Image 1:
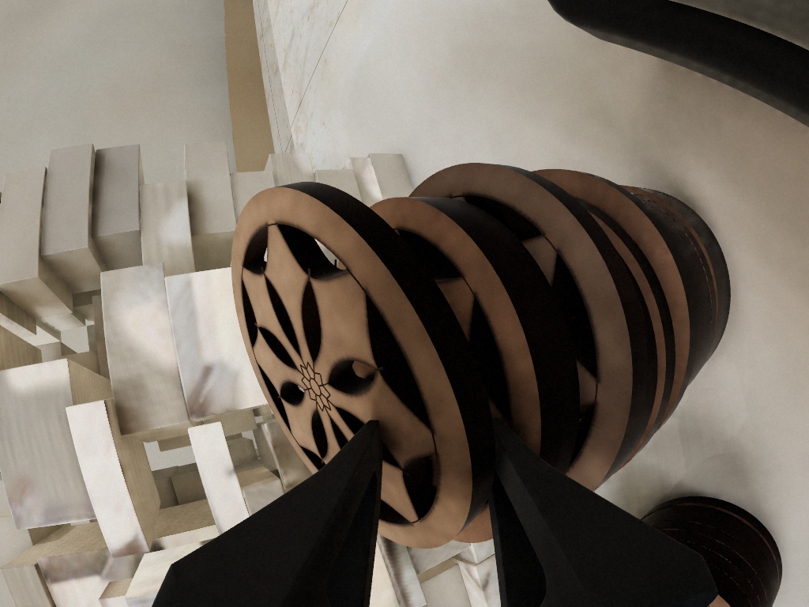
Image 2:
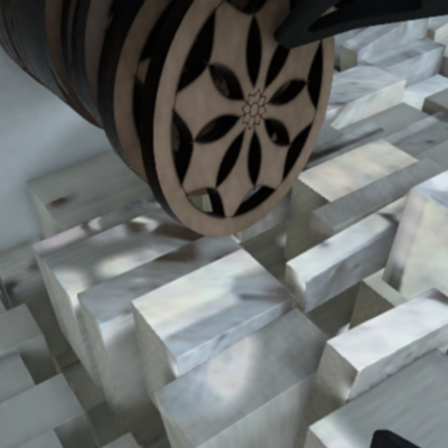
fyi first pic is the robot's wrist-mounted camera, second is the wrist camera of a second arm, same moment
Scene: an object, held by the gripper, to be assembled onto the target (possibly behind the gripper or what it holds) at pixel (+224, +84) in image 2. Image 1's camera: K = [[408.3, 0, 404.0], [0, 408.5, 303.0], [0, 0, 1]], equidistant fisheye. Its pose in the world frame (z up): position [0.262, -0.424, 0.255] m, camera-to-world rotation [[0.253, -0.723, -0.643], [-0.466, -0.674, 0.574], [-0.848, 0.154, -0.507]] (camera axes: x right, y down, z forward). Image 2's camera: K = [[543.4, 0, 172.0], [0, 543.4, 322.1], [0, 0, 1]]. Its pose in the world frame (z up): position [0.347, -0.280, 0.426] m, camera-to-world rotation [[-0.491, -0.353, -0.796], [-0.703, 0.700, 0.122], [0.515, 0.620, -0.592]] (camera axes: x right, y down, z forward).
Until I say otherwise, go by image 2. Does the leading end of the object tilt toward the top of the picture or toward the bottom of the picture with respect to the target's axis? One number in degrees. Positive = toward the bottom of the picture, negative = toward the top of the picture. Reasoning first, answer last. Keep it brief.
Leading end at [240, 105]
10 mm back along its center line: [254, 109]
If it were straight, that would be at [251, 113]
The difference has a component of 4.6 px toward the top of the picture
At about 2.13 px/mm, that's 4.6 / 2.13 = 2.2 mm
Its tail end leans asin(2.2 / 10) = 13° that way, so its leading end points toward the bottom of the picture
So: +13

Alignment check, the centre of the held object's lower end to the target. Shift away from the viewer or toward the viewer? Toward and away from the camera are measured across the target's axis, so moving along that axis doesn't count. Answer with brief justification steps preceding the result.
Image 2: leading end at [240, 105], target at [224, 84]
Image 1: leading end at [337, 375], target at [402, 379]
Let g be the gap along the axis, d the offset away from image 2's camera, and s the offset downward in image 2
s ≈ 4.8 mm
In image 2 it looks 12.2 mm out along the axis: 0.67 g + 0.74 d - 0.01 s = 12.2
In image 1 it looks -7.6 mm across the axis (down is positive): 0.76 d - 0.65 s = -7.6
Solving: g = 24.8 mm, d = -5.9 mm
So: Away

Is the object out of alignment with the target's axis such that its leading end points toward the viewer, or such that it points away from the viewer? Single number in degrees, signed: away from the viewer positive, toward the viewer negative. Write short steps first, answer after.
Leading end at [240, 105]
10 mm back along its center line: [254, 109]
If it were straight, that would be at [251, 113]
The difference has a component of 1.3 px away from the viewer
At about 1.38 px/mm, that's 1.3 / 1.38 = 0.9 mm
Its tail end leans asin(0.9 / 10) = 5° that way, so its leading end points toward the viewer
So: -5
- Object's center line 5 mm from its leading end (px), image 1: [326, 381]
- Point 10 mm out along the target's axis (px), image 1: [379, 386]
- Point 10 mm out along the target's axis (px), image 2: [235, 91]
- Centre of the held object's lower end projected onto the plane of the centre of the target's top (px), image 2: [213, 88]
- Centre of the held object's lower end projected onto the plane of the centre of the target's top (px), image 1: [397, 360]

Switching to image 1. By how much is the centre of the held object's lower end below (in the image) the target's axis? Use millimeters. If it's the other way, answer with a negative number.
-7.6

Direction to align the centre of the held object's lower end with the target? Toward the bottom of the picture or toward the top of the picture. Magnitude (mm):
Down, 7.6 mm

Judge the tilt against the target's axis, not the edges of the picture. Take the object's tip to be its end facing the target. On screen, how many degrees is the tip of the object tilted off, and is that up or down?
12°, up
